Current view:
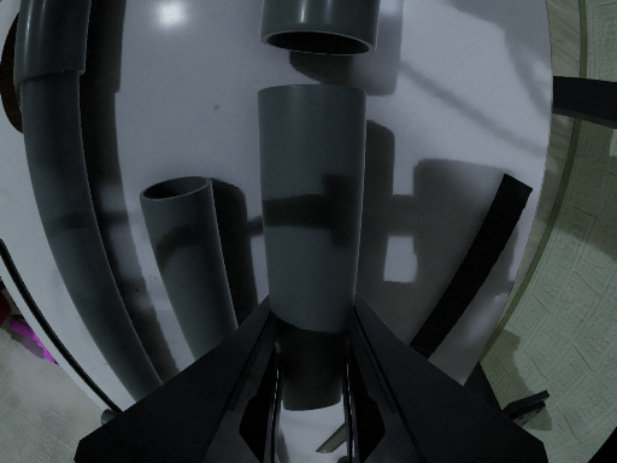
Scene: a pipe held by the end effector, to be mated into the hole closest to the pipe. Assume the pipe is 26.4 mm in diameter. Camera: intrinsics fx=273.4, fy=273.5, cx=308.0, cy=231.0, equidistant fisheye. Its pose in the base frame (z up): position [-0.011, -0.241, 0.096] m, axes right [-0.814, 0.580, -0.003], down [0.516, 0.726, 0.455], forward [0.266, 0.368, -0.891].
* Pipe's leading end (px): (311, 90)
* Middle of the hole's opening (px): (317, 43)
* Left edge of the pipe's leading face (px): (257, 92)
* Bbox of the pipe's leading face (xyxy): [257, 83, 366, 95]
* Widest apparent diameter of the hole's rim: 101 px
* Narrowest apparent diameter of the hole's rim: 20 px
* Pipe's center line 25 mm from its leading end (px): (312, 188)
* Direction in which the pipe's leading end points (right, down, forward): [-0.01, -0.92, -0.40]
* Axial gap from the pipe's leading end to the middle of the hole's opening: 14 mm
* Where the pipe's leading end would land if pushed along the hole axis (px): (317, 34)
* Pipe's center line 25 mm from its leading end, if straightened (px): (303, 186)
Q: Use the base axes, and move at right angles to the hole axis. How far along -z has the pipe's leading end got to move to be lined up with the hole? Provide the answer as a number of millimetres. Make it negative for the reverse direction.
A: 11
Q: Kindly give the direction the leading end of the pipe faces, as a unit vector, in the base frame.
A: [-0.58, -0.82, -0.06]
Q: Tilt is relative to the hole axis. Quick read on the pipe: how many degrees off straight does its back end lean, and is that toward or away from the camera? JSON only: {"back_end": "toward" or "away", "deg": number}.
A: {"back_end": "toward", "deg": 4}
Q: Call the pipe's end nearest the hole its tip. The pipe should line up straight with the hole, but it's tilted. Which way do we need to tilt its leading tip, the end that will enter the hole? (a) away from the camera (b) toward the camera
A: b
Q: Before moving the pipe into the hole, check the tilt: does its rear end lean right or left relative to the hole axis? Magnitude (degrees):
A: 5 degrees right
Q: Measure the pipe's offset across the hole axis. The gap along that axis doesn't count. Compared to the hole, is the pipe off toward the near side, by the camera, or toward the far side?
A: Toward the near side, 11 mm.
